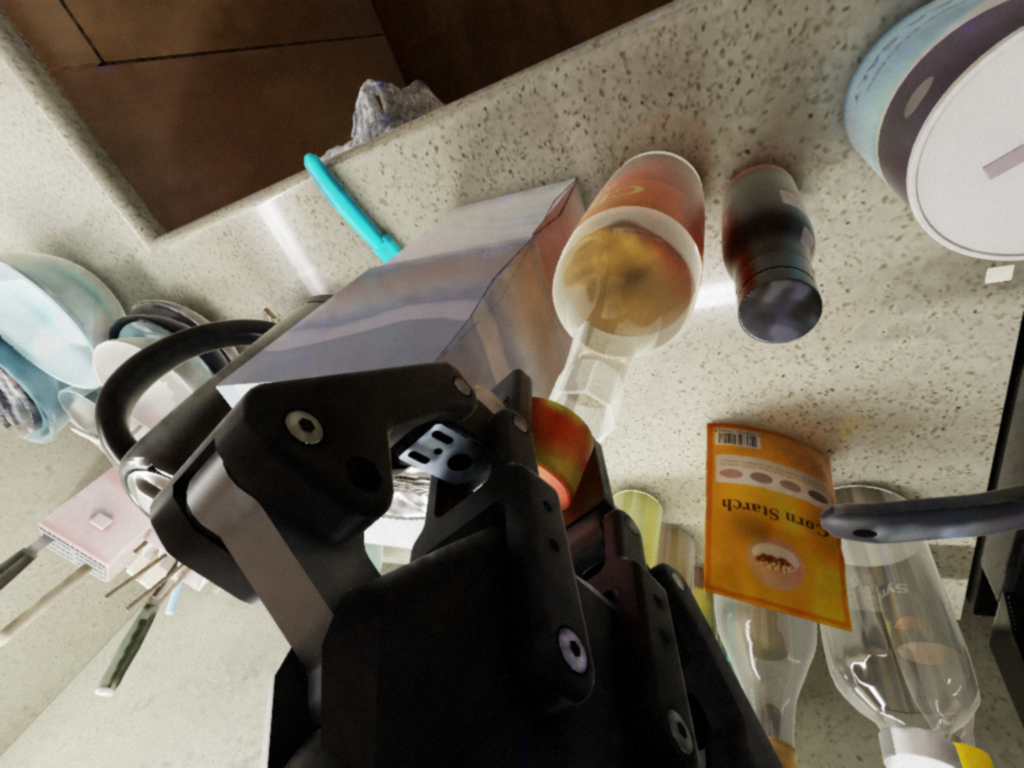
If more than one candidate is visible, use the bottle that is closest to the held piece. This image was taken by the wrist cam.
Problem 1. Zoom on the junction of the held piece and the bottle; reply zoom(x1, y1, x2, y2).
zoom(450, 300, 650, 500)
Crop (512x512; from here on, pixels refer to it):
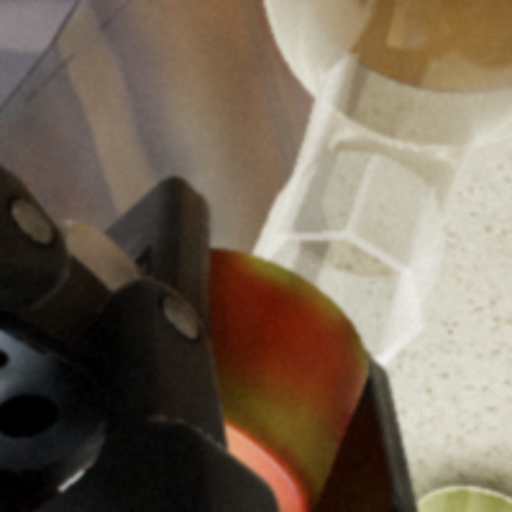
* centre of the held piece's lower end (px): (257, 328)
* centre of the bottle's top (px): (332, 300)
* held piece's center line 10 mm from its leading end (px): (226, 387)
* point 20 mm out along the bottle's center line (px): (298, 403)
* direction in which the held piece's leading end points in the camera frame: [0.43, -0.69, 0.58]
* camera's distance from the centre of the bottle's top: 17.0 cm
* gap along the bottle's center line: 13 mm
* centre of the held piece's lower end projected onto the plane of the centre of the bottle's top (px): (282, 264)
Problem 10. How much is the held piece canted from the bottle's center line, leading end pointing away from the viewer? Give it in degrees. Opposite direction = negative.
-11
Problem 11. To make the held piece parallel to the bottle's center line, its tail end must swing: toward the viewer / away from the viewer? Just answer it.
toward
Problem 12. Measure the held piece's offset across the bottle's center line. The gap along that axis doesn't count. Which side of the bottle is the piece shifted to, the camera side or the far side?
The camera side, 3 mm.
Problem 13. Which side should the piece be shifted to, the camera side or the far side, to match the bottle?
The far side, 3 mm.
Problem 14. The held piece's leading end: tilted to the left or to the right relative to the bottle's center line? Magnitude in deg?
right, 5°
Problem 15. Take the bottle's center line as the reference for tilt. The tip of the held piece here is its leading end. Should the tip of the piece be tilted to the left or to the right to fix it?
The tip should be tilted to the left.
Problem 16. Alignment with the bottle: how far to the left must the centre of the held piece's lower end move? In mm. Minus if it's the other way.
-8
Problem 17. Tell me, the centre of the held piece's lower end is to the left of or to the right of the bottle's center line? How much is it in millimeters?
left, 8 mm
